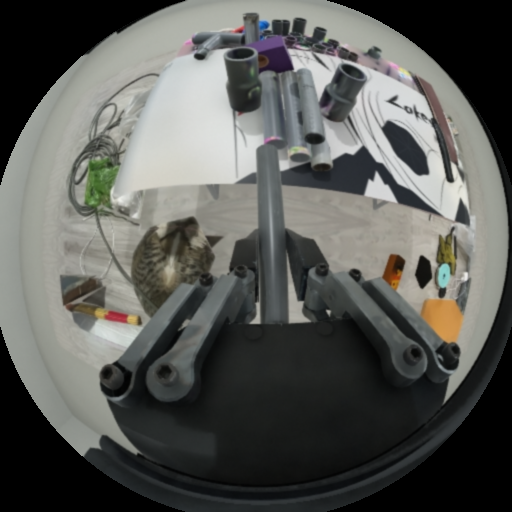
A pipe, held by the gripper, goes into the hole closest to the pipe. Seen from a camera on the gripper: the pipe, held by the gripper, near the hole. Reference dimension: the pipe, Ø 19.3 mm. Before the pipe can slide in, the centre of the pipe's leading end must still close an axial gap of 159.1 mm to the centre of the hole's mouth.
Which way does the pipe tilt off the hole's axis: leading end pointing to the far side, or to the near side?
far side

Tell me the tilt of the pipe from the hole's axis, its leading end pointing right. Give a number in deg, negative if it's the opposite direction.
-1

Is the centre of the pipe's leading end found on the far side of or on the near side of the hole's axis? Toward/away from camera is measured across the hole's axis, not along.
near side

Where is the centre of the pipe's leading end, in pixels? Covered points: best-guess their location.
(266, 151)

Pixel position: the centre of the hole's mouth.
(259, 61)

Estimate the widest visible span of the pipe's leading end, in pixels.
22 px

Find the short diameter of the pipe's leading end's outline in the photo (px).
14 px

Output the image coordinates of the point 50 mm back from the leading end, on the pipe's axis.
(270, 198)

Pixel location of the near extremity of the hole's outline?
(258, 55)

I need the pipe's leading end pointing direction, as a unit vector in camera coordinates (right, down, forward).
[-0.02, -0.98, 0.19]

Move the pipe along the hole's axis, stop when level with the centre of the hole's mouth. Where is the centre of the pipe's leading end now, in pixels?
(262, 58)

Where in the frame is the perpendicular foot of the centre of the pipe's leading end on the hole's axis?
(262, 154)
